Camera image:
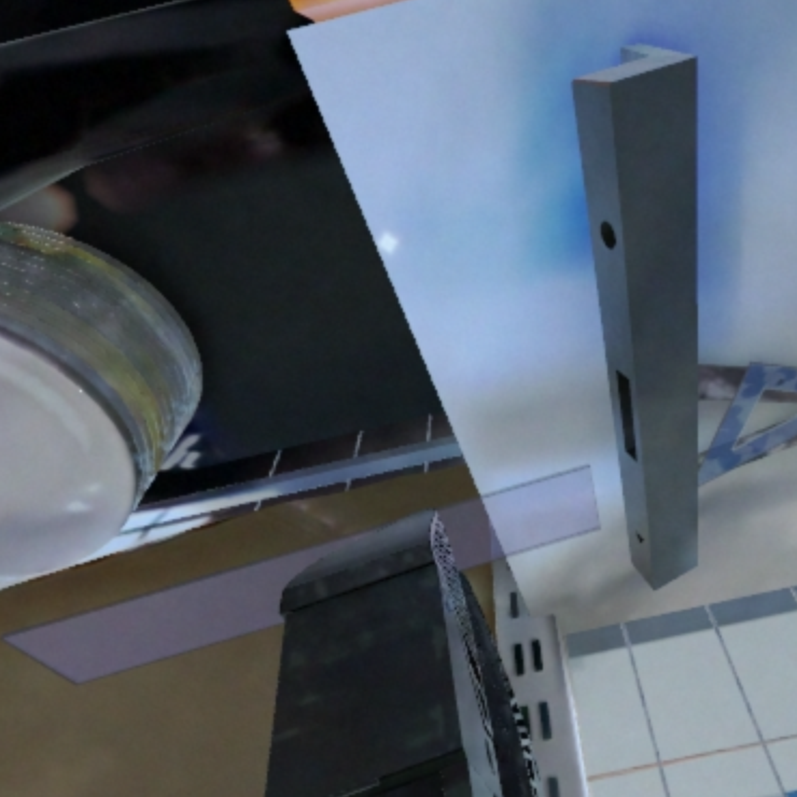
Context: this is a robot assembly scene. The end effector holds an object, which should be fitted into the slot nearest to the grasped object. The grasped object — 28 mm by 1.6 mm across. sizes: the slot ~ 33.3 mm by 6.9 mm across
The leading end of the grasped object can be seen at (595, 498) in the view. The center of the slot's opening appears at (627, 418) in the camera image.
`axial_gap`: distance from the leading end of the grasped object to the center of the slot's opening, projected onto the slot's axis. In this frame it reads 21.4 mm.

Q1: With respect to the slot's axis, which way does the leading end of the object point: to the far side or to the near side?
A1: Near side
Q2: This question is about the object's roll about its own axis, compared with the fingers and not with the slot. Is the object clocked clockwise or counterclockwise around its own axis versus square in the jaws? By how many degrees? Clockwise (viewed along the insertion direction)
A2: Clockwise, 2.2°
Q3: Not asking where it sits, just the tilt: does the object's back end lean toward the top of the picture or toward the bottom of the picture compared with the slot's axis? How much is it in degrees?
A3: Up, 10.1°
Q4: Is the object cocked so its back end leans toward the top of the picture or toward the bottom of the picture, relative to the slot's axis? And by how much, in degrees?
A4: Up, 10.1°
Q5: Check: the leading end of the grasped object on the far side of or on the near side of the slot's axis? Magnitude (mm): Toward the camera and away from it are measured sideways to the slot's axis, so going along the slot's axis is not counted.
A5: Near side, 2 mm
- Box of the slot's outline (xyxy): [616, 368, 637, 463]
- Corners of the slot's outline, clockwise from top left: (616, 368), (629, 379), (637, 463), (625, 451)
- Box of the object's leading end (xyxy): [588, 463, 600, 530]
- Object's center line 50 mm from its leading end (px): (427, 547)
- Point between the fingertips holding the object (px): (420, 543)
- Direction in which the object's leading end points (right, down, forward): [0.96, -0.27, 0.05]
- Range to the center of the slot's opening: 17.2 cm
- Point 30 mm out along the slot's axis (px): (541, 459)
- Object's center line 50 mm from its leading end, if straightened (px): (435, 580)
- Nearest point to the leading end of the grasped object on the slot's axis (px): (566, 447)
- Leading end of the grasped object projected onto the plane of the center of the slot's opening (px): (656, 467)
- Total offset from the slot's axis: 17 mm
